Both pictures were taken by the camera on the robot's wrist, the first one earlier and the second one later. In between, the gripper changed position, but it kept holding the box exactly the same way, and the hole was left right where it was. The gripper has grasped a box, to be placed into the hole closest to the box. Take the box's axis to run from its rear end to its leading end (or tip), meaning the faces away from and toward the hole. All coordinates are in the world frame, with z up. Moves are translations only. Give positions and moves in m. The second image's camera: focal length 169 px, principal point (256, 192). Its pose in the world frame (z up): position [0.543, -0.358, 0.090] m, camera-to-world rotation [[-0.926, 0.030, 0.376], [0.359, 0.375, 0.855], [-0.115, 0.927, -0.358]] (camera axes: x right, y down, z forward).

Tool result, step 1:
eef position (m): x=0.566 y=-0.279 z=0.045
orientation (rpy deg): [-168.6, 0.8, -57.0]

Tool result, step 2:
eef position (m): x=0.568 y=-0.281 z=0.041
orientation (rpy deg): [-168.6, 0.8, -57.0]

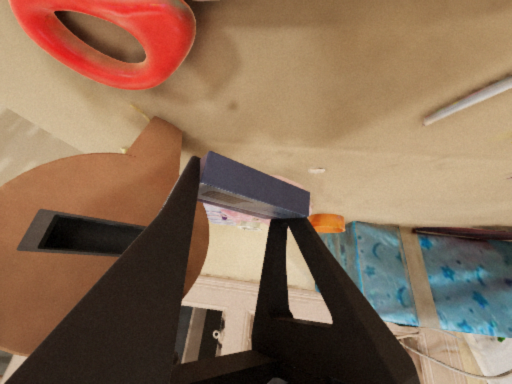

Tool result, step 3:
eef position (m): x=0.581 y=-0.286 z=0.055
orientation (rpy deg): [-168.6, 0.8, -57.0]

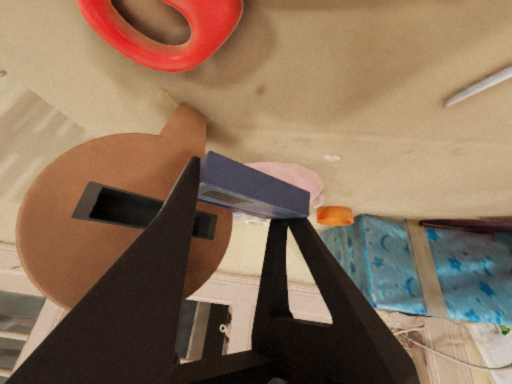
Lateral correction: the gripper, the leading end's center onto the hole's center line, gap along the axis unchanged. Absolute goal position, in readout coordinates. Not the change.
x=0.592 y=-0.310 z=0.070
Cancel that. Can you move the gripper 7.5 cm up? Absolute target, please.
x=0.581 y=-0.286 z=0.130
